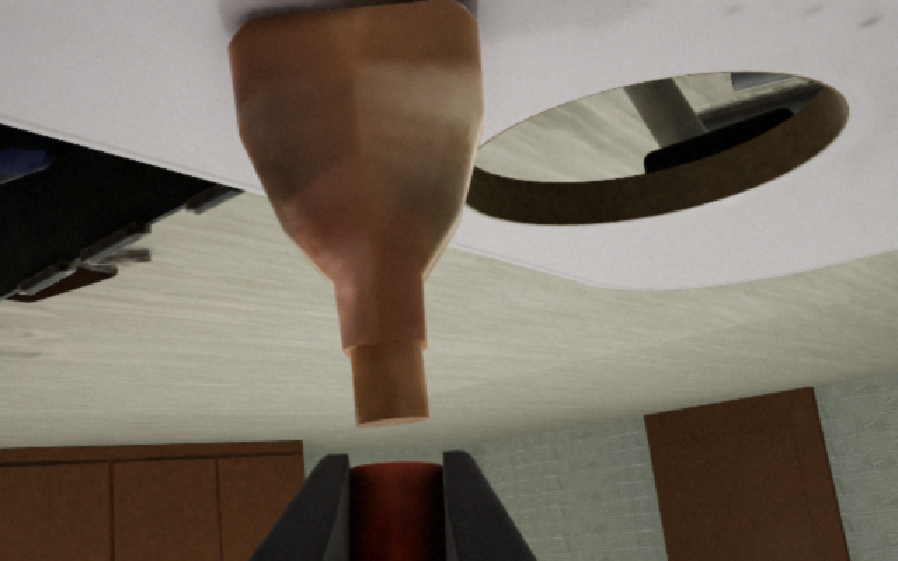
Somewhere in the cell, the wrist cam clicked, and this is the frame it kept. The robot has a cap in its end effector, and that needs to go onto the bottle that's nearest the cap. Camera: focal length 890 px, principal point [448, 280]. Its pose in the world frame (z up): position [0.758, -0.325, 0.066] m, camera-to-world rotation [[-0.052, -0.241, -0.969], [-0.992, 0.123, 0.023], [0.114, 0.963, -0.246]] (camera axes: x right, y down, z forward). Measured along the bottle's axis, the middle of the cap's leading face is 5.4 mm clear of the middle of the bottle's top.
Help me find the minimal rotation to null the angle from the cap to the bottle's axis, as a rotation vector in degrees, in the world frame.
[5, -3, 0]
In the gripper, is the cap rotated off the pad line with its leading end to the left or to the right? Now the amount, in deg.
0°
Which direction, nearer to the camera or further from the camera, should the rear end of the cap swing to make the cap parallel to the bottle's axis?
further
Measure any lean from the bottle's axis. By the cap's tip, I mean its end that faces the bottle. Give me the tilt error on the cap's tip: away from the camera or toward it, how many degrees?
Away from the camera, 3°
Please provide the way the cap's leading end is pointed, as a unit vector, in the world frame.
[-0.06, -0.08, -1.00]
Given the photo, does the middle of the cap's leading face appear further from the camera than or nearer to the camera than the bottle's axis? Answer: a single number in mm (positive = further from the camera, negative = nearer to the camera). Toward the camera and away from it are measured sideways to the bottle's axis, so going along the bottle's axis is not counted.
-0.3
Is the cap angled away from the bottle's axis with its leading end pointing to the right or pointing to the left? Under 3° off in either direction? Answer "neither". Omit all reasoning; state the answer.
right
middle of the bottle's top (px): [393, 422]
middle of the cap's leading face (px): [396, 466]
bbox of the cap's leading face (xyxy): [345, 460, 447, 471]
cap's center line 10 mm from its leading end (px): [398, 550]
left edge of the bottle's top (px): [355, 426]
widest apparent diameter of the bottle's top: 74 px
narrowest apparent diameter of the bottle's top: 7 px
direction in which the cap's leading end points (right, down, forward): [-0.03, -0.95, 0.30]
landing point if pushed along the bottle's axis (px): [392, 422]
